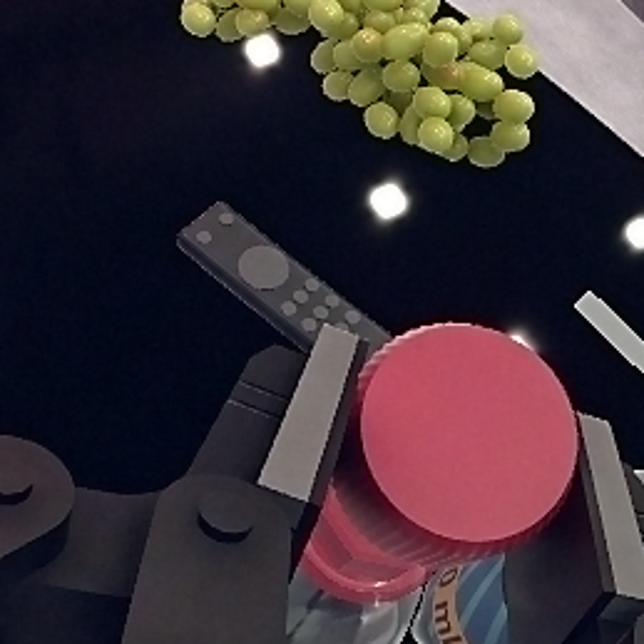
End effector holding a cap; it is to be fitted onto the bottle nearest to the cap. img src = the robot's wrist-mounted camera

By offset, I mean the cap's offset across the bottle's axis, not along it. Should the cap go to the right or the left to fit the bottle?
It should go to the right.
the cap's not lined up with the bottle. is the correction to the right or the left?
to the right
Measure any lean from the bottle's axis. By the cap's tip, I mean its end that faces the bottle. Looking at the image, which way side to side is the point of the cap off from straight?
Right
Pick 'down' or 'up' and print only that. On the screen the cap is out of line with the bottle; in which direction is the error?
down
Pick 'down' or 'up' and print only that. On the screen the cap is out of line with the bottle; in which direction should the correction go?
up
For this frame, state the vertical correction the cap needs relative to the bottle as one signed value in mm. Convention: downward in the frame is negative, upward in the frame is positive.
+1.5 mm
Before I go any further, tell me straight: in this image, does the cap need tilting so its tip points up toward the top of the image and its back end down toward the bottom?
No
